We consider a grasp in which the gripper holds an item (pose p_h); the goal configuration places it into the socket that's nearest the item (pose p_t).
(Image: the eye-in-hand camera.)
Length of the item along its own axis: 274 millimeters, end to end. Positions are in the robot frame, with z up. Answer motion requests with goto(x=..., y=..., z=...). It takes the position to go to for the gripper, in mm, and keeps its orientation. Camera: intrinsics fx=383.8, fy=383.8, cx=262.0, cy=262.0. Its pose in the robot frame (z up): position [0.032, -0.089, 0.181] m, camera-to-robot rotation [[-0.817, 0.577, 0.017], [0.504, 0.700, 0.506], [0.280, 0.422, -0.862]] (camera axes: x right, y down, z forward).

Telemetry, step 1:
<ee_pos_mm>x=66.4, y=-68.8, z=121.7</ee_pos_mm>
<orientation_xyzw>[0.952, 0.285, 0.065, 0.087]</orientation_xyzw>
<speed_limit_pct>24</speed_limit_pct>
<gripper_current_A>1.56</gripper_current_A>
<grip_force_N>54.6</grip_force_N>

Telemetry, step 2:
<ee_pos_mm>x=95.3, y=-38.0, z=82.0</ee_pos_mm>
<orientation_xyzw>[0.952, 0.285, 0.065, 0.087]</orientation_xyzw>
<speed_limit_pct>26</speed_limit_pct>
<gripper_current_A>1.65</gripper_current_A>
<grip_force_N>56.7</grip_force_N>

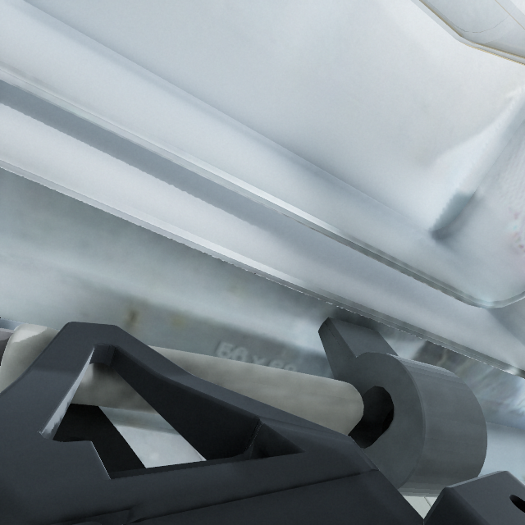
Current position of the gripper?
x=95.3, y=-38.0, z=82.0
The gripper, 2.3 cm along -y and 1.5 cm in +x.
goto(x=110.3, y=-61.0, z=82.0)
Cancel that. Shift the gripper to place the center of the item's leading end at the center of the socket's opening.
goto(x=90.3, y=-38.8, z=87.6)
